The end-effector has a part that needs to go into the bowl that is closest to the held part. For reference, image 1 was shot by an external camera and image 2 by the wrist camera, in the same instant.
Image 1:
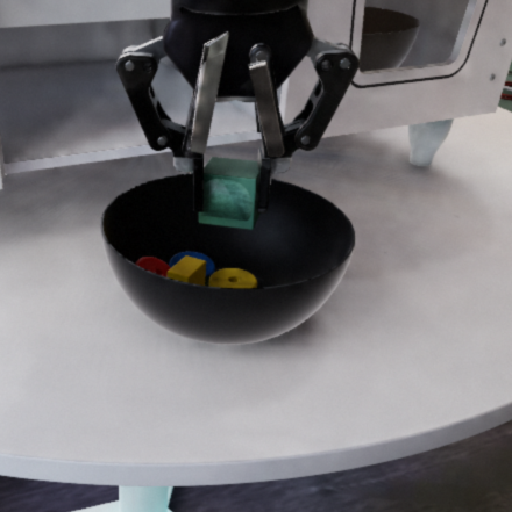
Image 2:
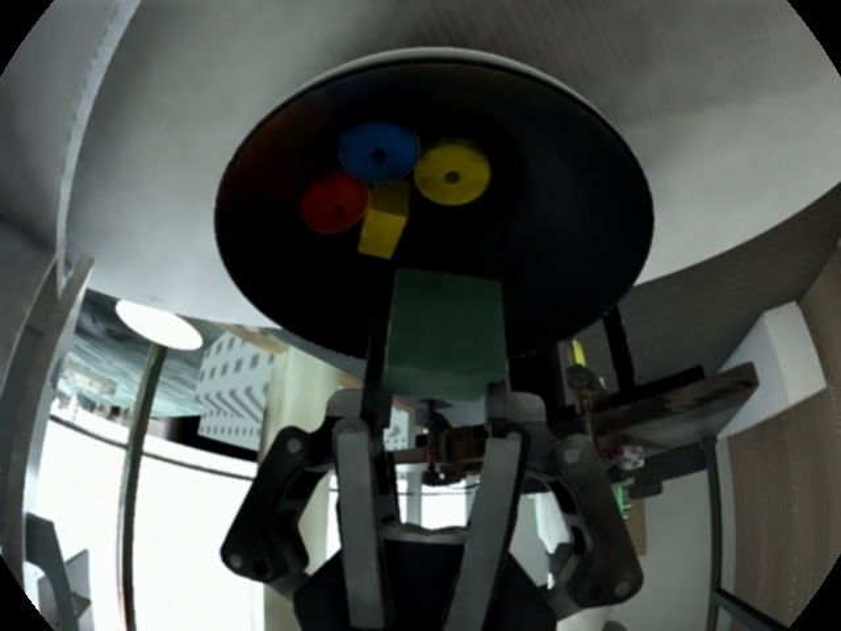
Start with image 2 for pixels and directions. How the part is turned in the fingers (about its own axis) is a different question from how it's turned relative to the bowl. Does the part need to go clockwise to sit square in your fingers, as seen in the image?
No

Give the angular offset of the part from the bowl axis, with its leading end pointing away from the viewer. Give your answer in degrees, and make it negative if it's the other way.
0.2

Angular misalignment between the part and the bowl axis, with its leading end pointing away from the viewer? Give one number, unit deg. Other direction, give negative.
0.2

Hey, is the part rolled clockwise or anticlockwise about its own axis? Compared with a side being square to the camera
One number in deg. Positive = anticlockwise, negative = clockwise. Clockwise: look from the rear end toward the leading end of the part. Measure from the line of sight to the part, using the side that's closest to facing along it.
-10.5

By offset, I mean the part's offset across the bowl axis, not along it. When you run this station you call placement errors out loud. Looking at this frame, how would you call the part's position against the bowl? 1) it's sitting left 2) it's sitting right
2
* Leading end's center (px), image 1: [230, 217]
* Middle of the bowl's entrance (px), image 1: [226, 221]
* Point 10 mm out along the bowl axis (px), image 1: [227, 208]
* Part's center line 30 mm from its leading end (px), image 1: [232, 175]
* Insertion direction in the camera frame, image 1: [-0.01, 0.84, 0.55]
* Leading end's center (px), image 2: [441, 296]
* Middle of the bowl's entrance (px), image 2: [434, 287]
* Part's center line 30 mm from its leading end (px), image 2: [439, 370]
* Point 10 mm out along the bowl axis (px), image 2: [434, 310]
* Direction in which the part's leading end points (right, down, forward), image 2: [0.06, -0.86, 0.50]
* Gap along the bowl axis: 3.8 mm
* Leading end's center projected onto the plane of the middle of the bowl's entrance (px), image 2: [441, 288]
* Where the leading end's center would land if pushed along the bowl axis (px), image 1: [230, 222]
